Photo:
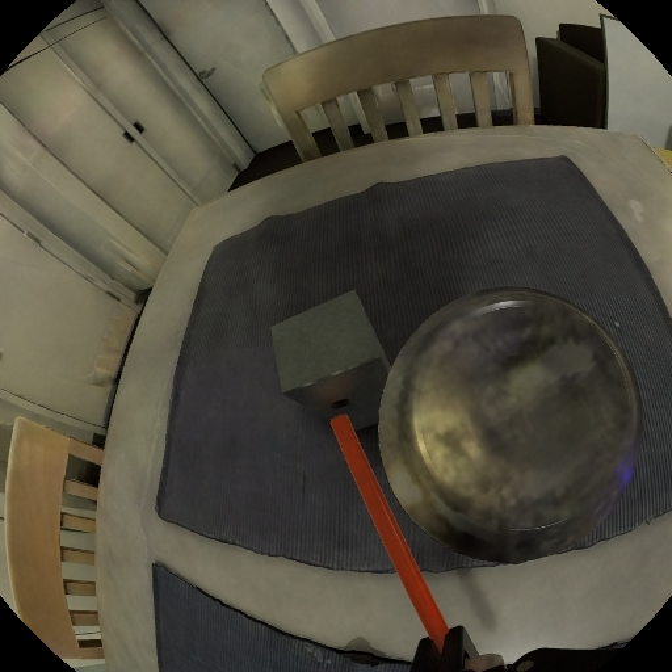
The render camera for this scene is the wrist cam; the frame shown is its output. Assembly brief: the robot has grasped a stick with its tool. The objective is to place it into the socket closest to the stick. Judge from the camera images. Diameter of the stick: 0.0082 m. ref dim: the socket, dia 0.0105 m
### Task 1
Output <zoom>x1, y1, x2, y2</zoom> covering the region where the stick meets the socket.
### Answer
<zoom>260, 370, 400, 510</zoom>
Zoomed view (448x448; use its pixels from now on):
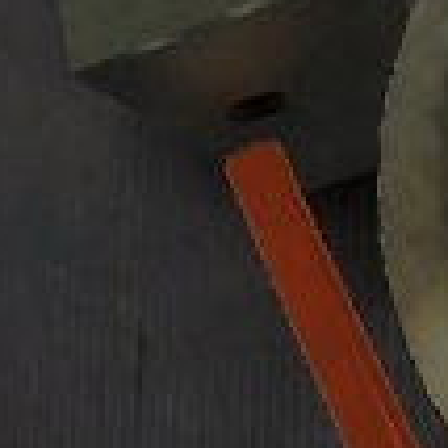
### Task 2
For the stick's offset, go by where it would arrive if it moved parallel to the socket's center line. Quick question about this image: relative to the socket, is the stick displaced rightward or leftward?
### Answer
It's displaced leftward.
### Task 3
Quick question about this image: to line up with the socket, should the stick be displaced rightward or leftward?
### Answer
It should be displaced rightward.
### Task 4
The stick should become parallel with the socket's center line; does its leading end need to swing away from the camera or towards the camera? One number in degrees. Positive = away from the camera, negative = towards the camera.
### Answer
-4
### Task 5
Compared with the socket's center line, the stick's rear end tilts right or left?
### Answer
right
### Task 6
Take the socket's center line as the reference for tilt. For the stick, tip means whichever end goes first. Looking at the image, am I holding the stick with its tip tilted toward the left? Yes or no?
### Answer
Yes
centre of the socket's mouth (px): [256, 108]
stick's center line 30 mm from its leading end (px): [339, 354]
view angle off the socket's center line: 71°
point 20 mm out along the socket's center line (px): [296, 243]
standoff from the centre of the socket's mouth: 6.4 mm
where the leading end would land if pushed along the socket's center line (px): [239, 113]
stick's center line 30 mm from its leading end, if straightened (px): [311, 365]
